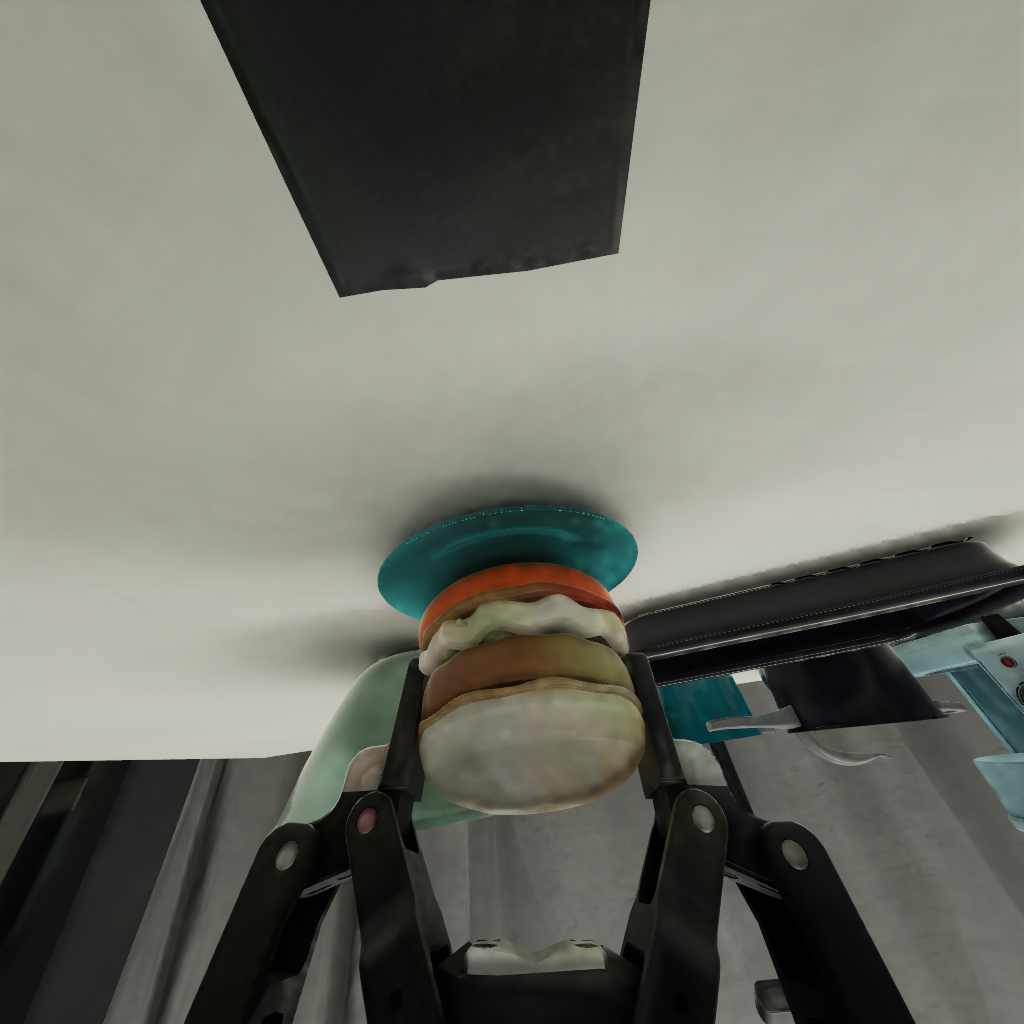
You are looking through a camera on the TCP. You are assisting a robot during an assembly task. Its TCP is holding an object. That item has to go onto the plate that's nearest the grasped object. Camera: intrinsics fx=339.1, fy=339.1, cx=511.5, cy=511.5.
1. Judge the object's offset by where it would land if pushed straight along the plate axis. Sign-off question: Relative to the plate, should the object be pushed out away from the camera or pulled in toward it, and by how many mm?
In toward the camera, 9.8 mm
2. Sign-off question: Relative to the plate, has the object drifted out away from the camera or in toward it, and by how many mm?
Out away from the camera, 9.8 mm
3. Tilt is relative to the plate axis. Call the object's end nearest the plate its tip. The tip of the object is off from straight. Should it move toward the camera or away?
toward
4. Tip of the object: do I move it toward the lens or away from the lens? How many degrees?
Toward the lens, 13°
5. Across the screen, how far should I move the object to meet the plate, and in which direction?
0.7 mm to the left
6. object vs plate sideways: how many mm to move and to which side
0.7 mm, left
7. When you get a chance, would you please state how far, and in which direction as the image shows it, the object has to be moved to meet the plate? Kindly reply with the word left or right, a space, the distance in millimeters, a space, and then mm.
left 0.7 mm
